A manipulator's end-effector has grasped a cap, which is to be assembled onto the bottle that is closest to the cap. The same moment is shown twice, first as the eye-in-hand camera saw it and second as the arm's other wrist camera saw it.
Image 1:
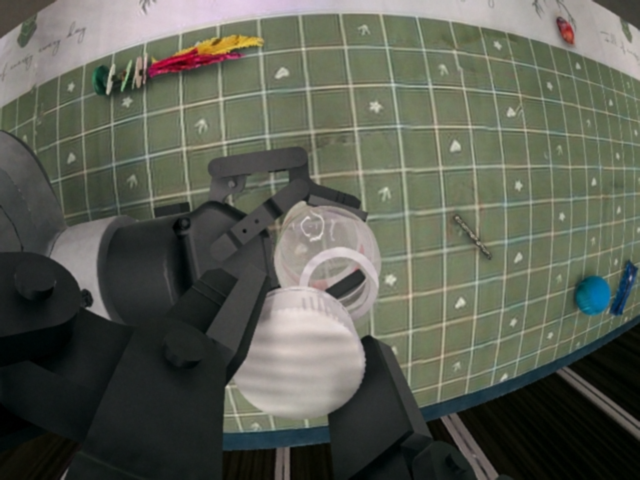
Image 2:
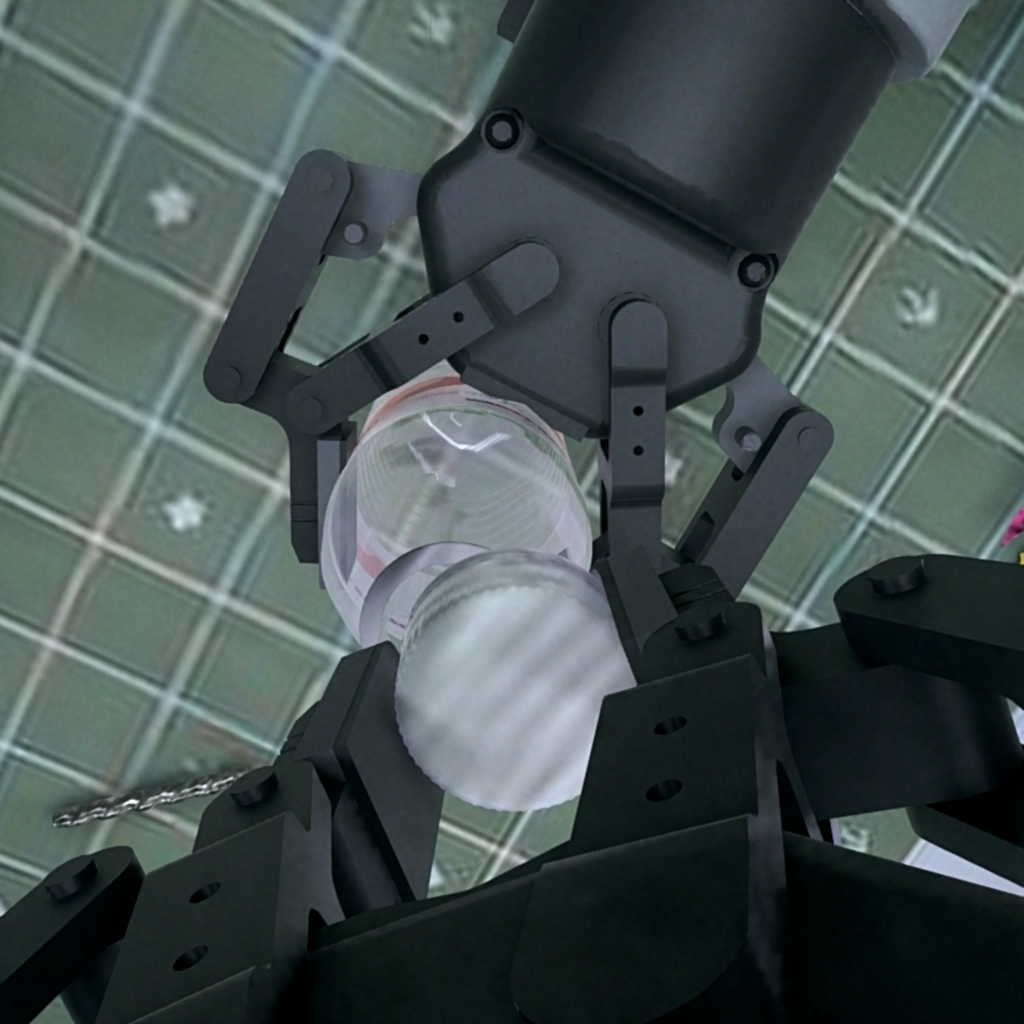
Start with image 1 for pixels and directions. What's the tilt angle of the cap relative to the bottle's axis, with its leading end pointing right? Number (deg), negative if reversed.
0
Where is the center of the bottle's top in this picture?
(339, 287)
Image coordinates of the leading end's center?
(297, 340)
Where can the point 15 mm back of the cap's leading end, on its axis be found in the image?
(298, 370)
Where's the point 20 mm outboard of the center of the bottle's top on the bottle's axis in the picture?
(347, 305)
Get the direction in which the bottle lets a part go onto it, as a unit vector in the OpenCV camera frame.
[-0.08, -0.16, 0.98]
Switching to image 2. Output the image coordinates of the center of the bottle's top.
(452, 631)
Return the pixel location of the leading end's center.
(514, 654)
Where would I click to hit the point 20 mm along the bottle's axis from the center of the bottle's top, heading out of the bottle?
(449, 679)
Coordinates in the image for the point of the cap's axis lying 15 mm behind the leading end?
(518, 702)
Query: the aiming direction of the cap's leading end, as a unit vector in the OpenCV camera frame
[-0.03, -0.28, 0.96]
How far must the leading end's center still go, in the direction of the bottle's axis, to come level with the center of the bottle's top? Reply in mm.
43.6 mm
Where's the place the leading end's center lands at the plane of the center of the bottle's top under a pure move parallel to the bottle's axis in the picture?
(507, 553)
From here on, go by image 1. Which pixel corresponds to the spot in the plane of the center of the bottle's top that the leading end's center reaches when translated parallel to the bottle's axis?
(295, 289)
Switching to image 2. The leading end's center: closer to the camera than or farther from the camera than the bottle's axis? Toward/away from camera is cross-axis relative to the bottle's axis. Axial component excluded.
Closer
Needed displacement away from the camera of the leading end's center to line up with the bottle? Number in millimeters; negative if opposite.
14.9
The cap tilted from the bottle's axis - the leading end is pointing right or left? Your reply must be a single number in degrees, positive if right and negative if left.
0
